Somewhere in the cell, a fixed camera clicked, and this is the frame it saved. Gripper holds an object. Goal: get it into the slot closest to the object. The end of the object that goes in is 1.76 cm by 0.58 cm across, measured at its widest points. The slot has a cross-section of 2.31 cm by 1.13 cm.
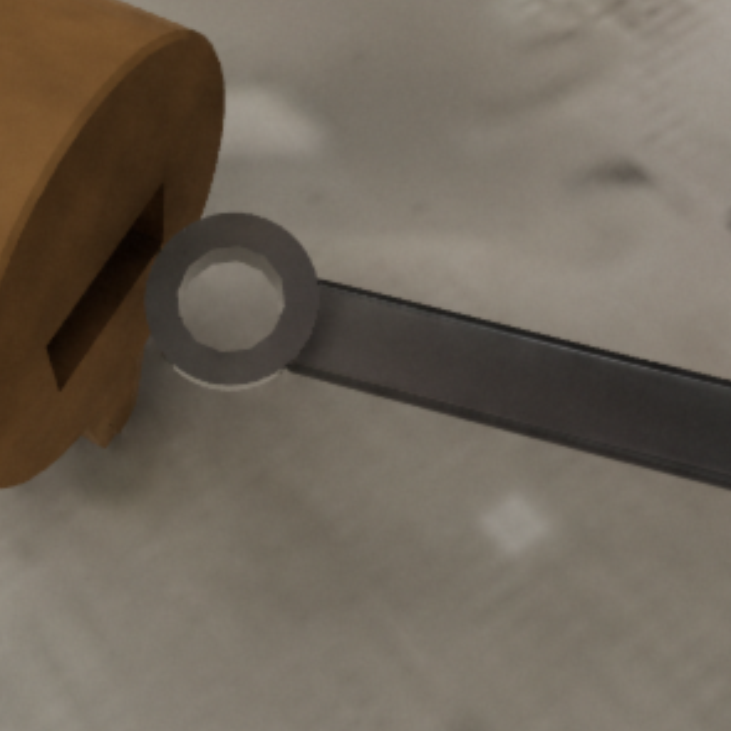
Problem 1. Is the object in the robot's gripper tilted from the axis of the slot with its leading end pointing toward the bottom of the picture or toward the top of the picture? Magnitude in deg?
down, 13°

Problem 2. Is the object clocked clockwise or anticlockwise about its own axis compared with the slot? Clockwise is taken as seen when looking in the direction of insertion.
anticlockwise

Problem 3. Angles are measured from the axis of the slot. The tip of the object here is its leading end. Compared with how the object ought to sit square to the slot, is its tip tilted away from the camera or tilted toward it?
Toward it

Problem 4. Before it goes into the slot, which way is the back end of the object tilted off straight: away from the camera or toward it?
The back end is tilted 7° away from the camera.
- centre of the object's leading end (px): (150, 284)
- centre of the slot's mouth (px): (110, 289)
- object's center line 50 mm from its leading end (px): (645, 405)
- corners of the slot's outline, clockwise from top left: (164, 179), (162, 242), (59, 392), (45, 347)
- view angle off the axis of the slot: 71°
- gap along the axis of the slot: 4.1 mm
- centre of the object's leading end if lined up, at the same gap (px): (141, 305)
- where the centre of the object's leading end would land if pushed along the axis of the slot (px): (118, 268)
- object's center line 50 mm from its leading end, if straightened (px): (615, 519)
